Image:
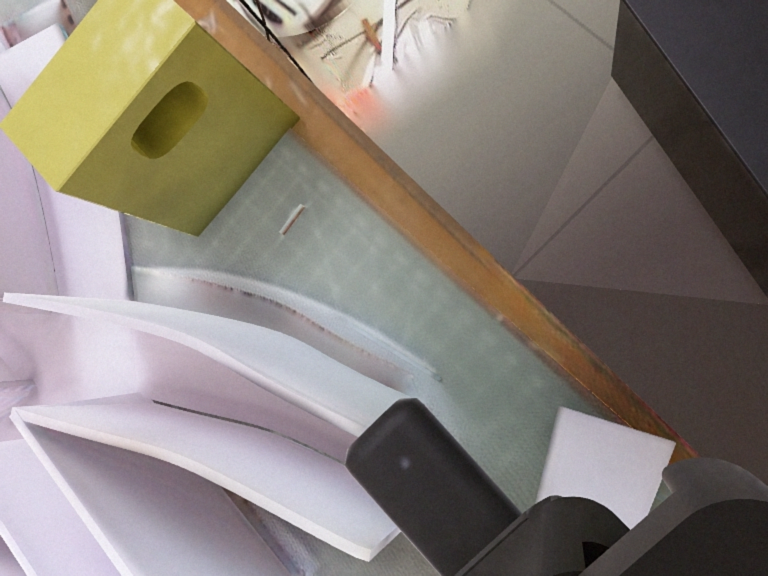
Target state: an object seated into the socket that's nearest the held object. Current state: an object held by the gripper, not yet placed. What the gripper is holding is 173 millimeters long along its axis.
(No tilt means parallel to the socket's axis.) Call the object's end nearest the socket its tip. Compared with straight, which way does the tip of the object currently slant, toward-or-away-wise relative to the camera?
Toward the camera
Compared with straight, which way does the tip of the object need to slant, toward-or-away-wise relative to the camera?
Away from the camera
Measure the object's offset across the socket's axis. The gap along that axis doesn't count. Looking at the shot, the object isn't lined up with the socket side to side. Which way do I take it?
Right
